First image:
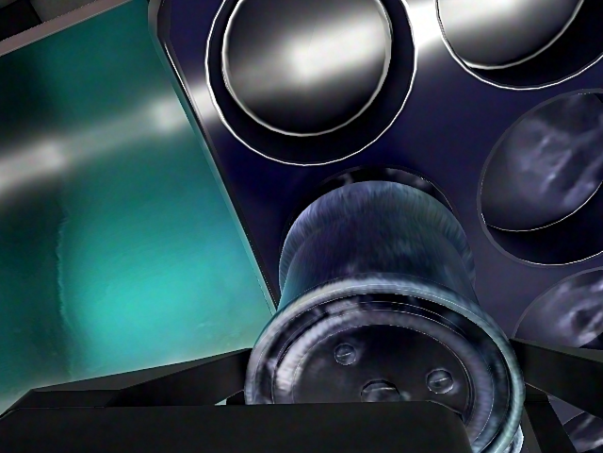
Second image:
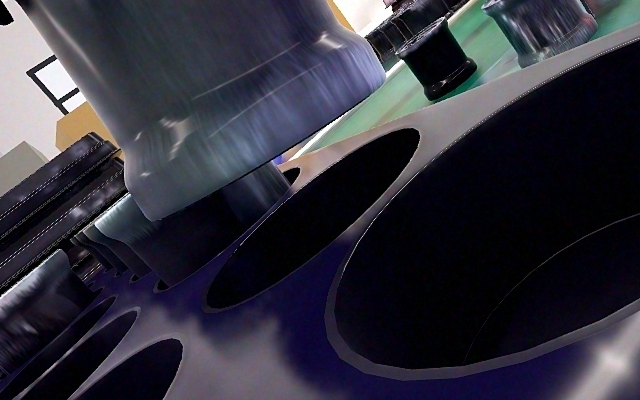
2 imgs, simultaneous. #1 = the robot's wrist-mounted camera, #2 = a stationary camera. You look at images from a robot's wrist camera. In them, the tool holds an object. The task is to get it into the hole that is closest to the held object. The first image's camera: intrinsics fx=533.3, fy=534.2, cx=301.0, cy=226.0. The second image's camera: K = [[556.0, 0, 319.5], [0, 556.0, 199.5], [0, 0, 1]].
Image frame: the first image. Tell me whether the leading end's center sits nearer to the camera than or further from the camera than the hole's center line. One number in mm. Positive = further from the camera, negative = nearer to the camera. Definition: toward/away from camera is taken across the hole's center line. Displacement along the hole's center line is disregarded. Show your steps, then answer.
The first image: leading end at (374, 266), hole at (371, 250)
The second image: leading end at (269, 149), hole at (309, 212)
Let g be the gap along the axis, d the offset away from the first image's camera, and s the offset to the right in the first image
s ≈ -0.8 mm
In the first image it looks 6.3 mm out along the axis: 0.47 g + 0.88 d = 6.3
In the second image it looks 19.4 mm out along the axis: 0.97 g + 0.21 d - 0.09 s = 19.4
Solving: g = 20.8 mm, d = -3.9 mm
So: -3.9

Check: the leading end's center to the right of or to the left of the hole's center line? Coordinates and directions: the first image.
left

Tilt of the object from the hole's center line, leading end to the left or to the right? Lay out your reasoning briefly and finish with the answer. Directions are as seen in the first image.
Leading end at (374, 266)
50 mm back along its center line: (378, 350)
If it were straight, that would be at (401, 347)
The difference has a component of 23.1 px to the left
At about 3.4 px/mm, that's 23.1 / 3.4 = 6.8 mm
Its tail end leans asin(6.8 / 50) = 8° that way, so its leading end points to the right
So: right
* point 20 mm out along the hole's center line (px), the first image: (379, 273)
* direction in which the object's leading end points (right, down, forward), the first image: [0.10, -0.43, 0.90]
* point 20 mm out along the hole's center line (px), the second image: (263, 155)
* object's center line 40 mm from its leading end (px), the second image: (184, 10)
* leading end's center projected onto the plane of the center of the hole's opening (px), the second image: (318, 209)
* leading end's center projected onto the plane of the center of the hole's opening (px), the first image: (366, 243)

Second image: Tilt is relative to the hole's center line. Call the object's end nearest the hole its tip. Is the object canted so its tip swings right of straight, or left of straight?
Left

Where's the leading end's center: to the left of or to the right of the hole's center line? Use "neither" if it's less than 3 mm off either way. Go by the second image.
neither

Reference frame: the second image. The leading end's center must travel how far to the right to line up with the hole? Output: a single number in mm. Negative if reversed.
-2.3
